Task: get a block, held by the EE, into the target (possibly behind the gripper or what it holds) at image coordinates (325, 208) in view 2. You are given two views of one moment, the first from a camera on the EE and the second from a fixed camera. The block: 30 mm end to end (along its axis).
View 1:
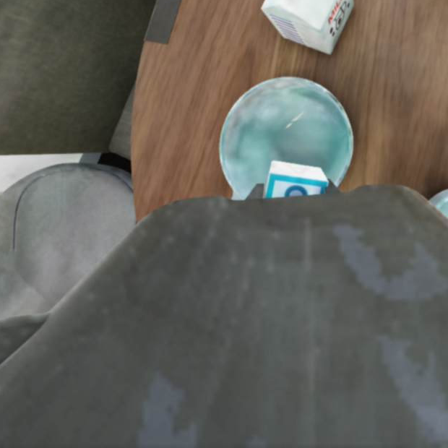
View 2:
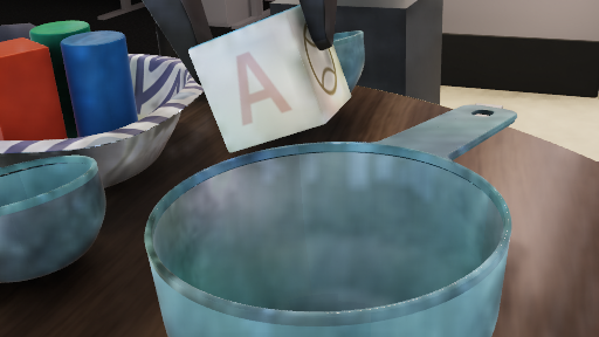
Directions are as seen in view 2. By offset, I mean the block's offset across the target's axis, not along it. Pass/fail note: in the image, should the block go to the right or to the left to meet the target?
To the right

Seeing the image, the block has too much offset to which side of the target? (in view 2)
The left

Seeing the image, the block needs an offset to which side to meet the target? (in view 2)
The right

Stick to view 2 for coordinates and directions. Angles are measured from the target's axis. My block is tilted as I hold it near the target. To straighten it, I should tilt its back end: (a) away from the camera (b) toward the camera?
b

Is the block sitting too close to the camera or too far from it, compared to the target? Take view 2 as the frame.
Too far

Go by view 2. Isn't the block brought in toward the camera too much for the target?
No

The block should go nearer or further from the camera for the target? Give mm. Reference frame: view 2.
Nearer, 28 mm.

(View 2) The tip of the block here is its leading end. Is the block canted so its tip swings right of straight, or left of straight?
Right

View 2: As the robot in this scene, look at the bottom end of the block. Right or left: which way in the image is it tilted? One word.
right

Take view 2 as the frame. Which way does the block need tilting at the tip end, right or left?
Left
